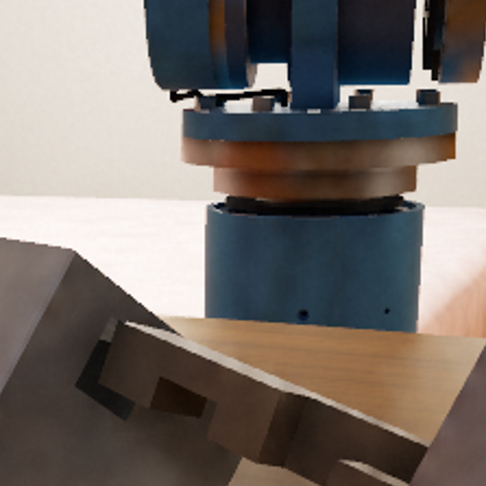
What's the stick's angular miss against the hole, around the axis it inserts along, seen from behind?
19.1 degrees counterclockwise
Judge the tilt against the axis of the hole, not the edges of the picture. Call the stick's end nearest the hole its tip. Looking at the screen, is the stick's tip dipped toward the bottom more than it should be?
No
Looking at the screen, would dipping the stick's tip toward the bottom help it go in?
Yes
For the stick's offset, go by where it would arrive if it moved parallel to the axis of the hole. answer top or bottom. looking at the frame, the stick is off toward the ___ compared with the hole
top
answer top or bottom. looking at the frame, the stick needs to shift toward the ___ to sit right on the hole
bottom
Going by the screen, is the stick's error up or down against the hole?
The error is up on the screen.
